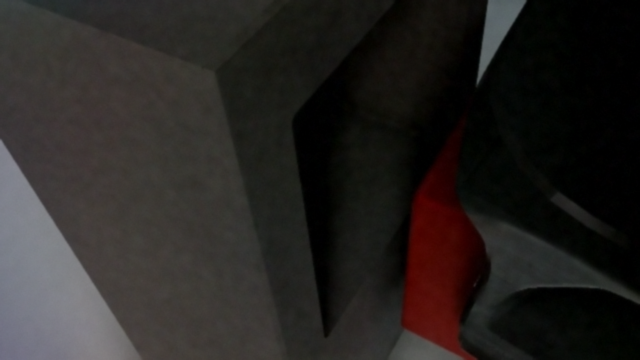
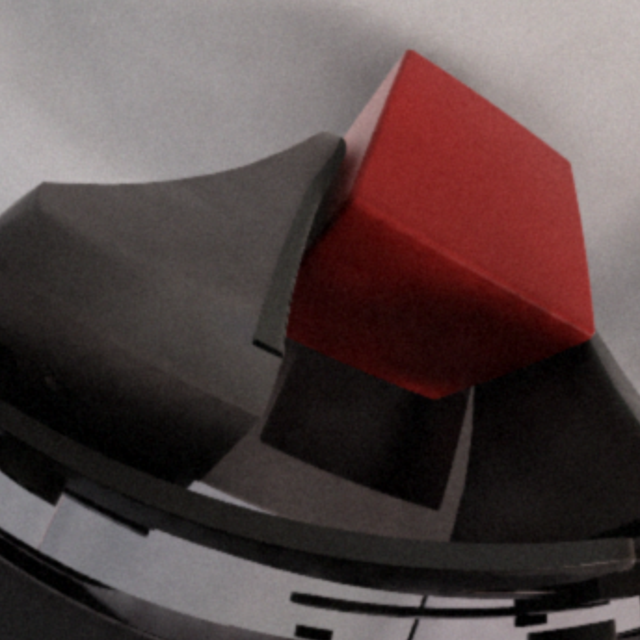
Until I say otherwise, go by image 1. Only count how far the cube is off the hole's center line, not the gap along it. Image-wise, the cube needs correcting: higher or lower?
Higher
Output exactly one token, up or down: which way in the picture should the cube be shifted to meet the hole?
up
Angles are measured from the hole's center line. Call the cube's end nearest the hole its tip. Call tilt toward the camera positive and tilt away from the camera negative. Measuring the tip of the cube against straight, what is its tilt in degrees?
+3.4°
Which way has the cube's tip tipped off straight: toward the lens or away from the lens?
Toward the lens, by 3.4°.
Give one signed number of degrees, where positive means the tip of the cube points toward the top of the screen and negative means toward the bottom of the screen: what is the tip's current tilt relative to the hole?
1.6
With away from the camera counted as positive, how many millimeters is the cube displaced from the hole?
28.3 mm
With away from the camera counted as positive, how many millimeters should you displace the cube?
-28.3 mm
